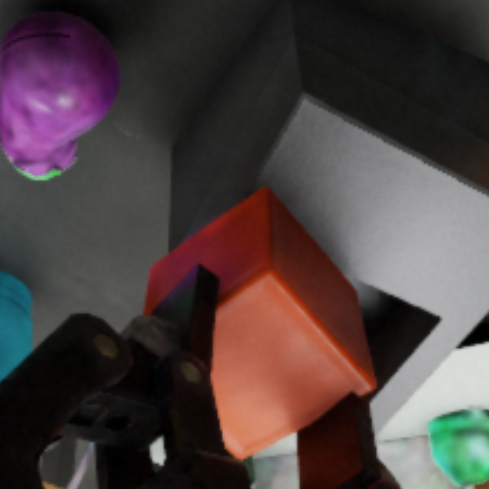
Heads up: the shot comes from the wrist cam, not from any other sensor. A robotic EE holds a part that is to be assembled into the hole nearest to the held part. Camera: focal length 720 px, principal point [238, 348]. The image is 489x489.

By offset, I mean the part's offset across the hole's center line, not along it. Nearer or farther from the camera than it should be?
nearer
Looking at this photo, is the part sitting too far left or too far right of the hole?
It's sitting too far left.
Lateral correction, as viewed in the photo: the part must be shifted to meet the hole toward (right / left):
Right
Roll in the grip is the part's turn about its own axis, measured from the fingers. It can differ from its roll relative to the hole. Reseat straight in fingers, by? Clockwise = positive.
-12°
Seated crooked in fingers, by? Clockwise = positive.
+12°
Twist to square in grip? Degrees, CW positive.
-12°
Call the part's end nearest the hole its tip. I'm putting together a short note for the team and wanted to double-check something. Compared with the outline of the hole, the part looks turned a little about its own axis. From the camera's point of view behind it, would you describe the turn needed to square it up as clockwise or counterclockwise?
Counterclockwise
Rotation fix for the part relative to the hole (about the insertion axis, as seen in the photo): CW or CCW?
CCW
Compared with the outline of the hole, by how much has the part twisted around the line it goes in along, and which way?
Clockwise, 24°.
